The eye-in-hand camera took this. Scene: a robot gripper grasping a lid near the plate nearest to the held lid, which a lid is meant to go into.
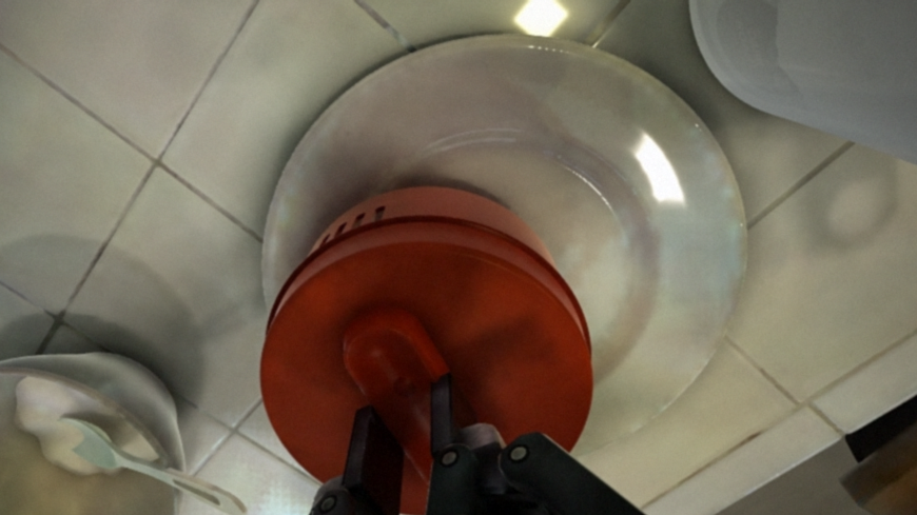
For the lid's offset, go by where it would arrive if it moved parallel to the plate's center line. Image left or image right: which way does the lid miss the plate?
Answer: Image left

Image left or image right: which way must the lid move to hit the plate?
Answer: Image right

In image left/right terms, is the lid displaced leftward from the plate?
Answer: Yes

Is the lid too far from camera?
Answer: Yes
